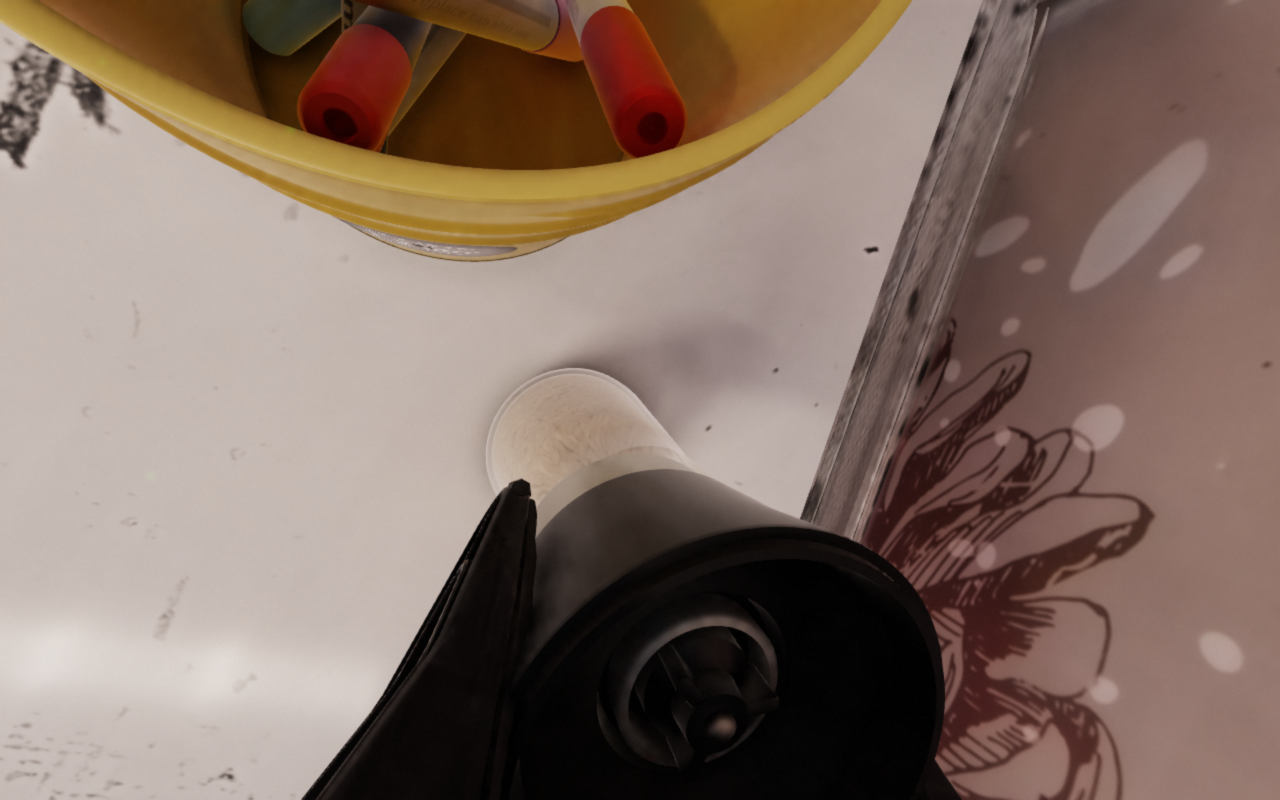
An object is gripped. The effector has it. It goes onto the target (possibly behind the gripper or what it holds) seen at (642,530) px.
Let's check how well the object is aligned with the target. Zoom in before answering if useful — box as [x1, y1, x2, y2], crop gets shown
[410, 340, 870, 800]
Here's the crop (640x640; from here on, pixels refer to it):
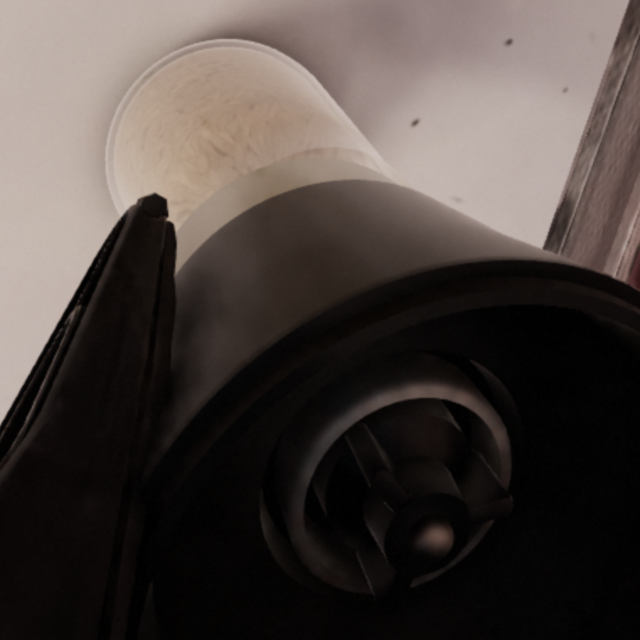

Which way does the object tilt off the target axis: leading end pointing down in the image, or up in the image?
Up

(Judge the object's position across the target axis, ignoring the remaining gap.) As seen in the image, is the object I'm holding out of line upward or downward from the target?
downward

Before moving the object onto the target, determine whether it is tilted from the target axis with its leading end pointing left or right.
Right

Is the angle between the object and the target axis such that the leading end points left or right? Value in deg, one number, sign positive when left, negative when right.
-2

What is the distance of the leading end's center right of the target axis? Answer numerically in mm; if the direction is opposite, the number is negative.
-6.6
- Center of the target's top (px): (323, 264)
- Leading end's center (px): (302, 303)
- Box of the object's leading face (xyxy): [147, 157, 443, 439]
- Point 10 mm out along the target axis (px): (343, 287)
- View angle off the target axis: 27°
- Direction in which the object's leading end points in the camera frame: [-0.28, -0.21, 0.94]
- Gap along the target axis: 9.9 mm
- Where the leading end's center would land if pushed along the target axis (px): (285, 279)
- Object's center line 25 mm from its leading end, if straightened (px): (360, 383)
